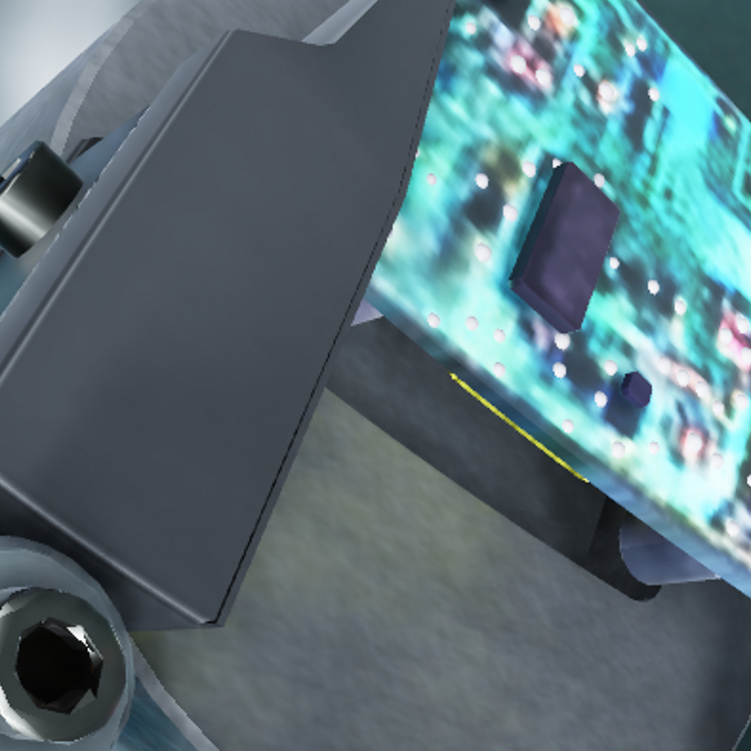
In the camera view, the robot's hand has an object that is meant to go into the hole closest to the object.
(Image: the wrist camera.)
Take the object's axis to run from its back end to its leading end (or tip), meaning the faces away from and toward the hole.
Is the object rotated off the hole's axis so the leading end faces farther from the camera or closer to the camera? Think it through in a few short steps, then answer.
Leading end at x=516, y=343
20 mm back along its center line: x=686, y=293
If it were straight, that would be at x=689, y=270
The difference has a component of 10.9 px closer to the camera
At about 6.06 px/mm, that's 10.9 / 6.06 = 1.8 mm
Its back end leans asin(1.8 / 20) = 5° that way, so its leading end points farther from the camera
=> Farther
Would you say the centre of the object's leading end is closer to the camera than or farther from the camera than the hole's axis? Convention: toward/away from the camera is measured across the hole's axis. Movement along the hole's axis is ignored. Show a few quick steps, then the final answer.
Leading end at x=516, y=343, hole at x=507, y=375
Gap along the axis ≈ 7.9 mm
Pushed straight in, it lands at x=457, y=366
Its miss has a component of 42.5 px closer to the camera
Scale that way ≈ 6.61 px/mm
Offset = 42.5 / 6.61 = 6.4 mm
=> Closer
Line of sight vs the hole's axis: 50°
